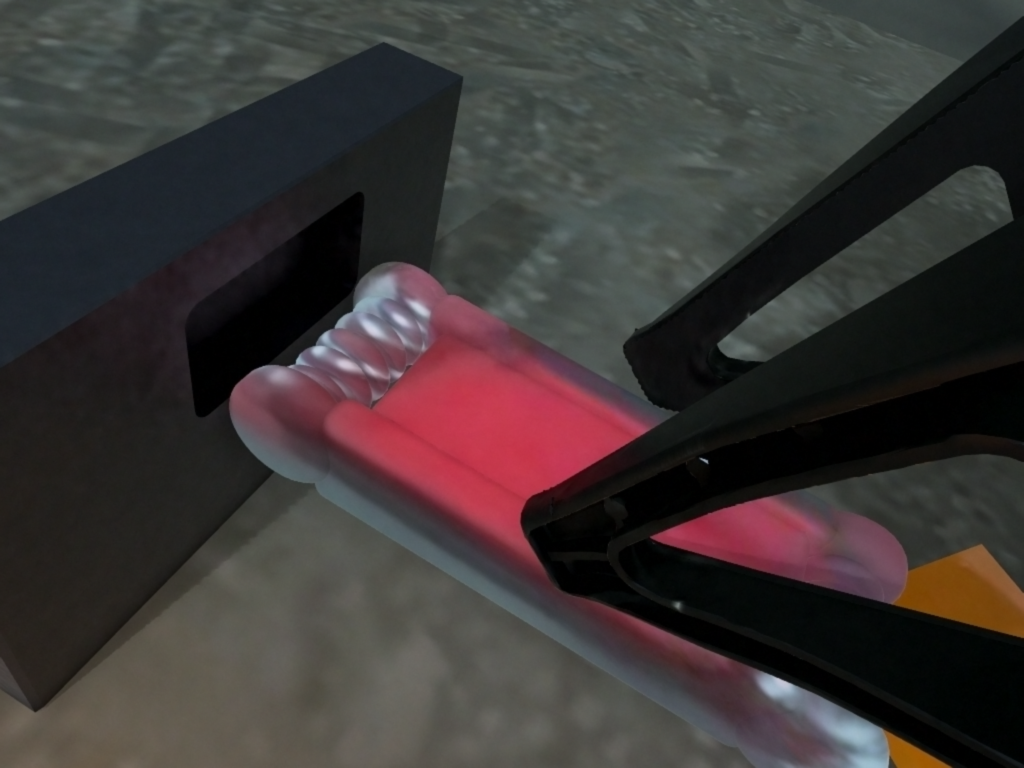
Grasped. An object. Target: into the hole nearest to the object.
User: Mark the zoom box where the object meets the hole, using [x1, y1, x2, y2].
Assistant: [0, 50, 610, 660]
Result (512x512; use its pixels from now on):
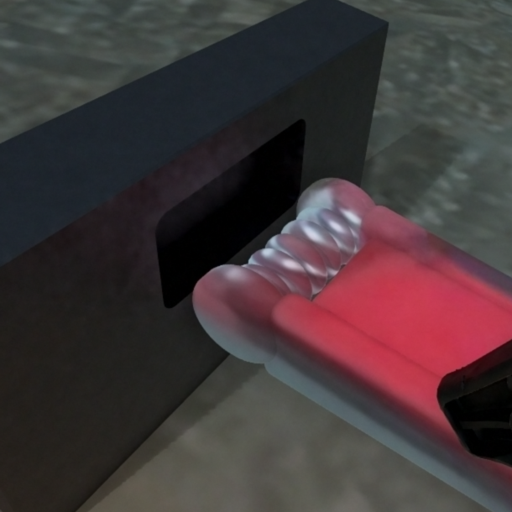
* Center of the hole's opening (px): (240, 208)
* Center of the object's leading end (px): (255, 240)
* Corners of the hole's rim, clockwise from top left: (153, 220), (307, 114), (299, 200), (165, 314)
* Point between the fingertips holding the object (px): (502, 335)
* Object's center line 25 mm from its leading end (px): (354, 298)
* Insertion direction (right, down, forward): [-0.88, -0.45, 0.16]
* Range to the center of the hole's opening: 13.2 cm
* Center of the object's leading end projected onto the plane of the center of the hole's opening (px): (244, 234)
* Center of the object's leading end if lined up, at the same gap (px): (251, 214)
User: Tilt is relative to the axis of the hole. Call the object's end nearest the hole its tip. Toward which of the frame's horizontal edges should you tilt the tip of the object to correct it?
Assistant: Toward the bottom edge
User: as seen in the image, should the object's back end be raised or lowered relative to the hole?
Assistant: it should be raised.
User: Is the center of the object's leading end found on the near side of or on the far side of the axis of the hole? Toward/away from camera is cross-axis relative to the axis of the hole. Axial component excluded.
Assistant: Far side
